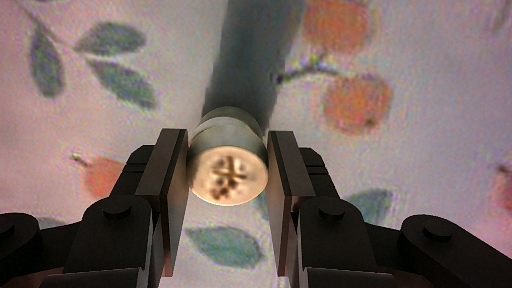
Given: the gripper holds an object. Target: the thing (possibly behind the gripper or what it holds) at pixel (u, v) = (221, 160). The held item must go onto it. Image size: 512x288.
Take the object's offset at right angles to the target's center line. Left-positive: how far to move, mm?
1.4 mm

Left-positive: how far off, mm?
-1.4 mm

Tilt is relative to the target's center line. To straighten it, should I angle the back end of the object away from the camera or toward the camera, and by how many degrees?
Toward the camera, 14 degrees

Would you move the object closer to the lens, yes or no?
No

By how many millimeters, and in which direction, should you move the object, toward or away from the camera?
5.2 mm away from the camera

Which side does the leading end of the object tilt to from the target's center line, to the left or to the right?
Left

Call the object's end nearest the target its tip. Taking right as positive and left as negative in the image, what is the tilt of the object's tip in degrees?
-9°
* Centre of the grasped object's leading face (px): (227, 155)
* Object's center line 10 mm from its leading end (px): (227, 177)
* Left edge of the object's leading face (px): (188, 149)
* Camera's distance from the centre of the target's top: 13.0 cm
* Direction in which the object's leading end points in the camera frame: [-0.05, -0.60, 0.80]
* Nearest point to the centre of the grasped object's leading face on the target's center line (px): (219, 169)
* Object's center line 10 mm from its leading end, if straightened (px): (224, 169)
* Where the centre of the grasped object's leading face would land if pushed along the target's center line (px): (229, 147)
